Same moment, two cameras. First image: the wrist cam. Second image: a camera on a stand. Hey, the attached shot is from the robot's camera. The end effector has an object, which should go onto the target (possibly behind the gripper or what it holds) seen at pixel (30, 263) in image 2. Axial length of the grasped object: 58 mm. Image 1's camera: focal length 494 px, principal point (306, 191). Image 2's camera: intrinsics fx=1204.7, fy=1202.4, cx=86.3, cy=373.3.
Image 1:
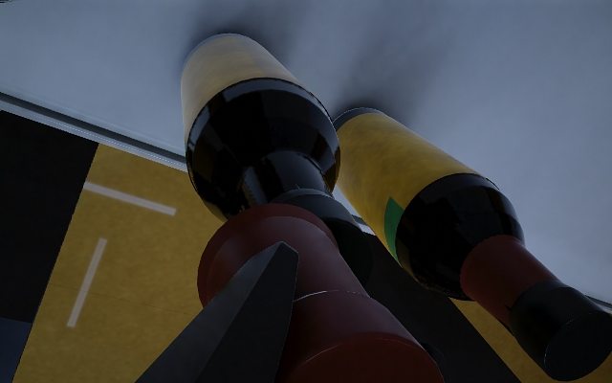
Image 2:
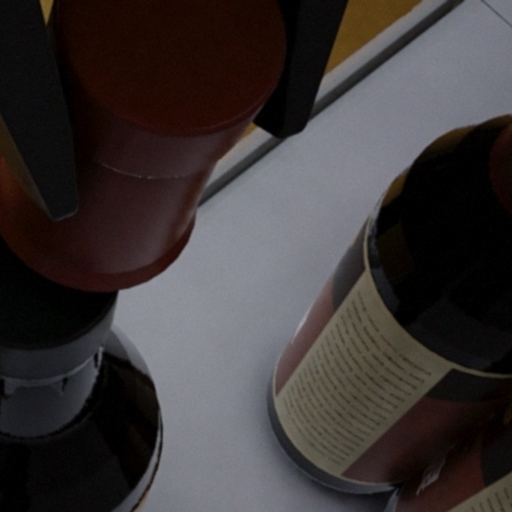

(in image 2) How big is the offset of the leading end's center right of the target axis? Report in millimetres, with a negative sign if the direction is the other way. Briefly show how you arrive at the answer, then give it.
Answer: Leading end at (93, 191), target at (30, 263)
Gap along the axis ≈ 7.1 mm
Pushed straight on, it lands at (91, 209)
Its miss has a component of 56.0 px right
Scale that way ≈ 5.41 px/mm
Offset = 56.0 / 5.41 = 10.4 mm
Answer: 10.4
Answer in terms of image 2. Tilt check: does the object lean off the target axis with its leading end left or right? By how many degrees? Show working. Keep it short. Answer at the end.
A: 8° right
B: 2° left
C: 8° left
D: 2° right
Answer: Leading end at (93, 191)
50 mm back along its center line: (161, 57)
If it were straight, that would be at (116, 20)
The difference has a component of 47.8 px right
At about 7.03 px/mm, that's 47.8 / 7.03 = 6.8 mm
Its back end leans asin(6.8 / 50) = 8° that way, so its leading end points left
Answer: C
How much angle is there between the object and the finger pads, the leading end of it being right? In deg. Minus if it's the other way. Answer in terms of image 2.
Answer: 0
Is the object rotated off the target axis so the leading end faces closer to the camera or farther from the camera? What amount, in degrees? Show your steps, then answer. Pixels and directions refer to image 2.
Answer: Leading end at (93, 191)
50 mm back along its center line: (161, 57)
If it were straight, that would be at (116, 20)
The difference has a component of 28.9 px closer to the camera
At about 5.9 px/mm, that's 28.9 / 5.9 = 4.9 mm
Its back end leans asin(4.9 / 50) = 6° that way, so its leading end points farther from the camera
Answer: farther, 6°
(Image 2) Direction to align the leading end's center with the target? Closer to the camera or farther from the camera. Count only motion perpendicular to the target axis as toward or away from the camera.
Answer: closer
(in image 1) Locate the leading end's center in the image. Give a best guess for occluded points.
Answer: (272, 275)
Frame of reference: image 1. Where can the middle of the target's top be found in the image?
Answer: (319, 272)
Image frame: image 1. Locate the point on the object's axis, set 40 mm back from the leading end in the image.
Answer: (323, 363)
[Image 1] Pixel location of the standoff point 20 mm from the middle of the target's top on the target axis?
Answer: (341, 316)
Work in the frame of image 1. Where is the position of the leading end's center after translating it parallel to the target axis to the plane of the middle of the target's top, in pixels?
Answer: (267, 261)
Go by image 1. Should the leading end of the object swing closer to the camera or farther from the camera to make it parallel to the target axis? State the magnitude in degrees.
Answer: closer, 8°
